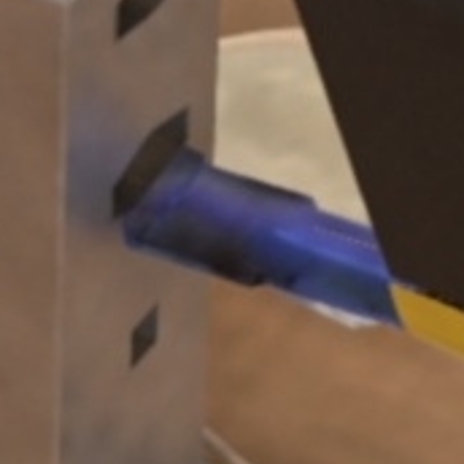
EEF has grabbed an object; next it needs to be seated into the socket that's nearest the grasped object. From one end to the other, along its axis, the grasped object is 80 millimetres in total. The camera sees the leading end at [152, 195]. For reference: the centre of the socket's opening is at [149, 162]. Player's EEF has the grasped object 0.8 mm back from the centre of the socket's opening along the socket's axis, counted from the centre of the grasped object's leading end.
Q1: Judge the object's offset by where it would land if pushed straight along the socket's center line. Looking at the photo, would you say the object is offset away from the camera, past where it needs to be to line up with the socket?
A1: Yes
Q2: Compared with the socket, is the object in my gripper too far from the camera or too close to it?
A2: It's too far from the camera.
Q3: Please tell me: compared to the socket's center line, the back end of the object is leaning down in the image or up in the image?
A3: Up
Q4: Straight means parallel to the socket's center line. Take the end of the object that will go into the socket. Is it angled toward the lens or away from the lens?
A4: Away from the lens
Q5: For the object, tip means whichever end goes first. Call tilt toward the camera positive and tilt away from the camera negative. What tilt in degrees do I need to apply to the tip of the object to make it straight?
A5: +2°
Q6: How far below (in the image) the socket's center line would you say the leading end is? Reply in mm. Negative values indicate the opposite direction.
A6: 2.7
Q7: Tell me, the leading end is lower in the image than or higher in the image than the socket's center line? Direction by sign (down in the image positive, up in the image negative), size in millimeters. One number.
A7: 2.7
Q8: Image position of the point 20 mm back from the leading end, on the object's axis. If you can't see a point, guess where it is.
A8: [349, 262]
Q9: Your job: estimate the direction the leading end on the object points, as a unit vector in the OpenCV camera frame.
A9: [-0.86, -0.28, 0.42]
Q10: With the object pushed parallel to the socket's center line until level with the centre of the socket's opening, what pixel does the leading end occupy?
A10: [144, 192]
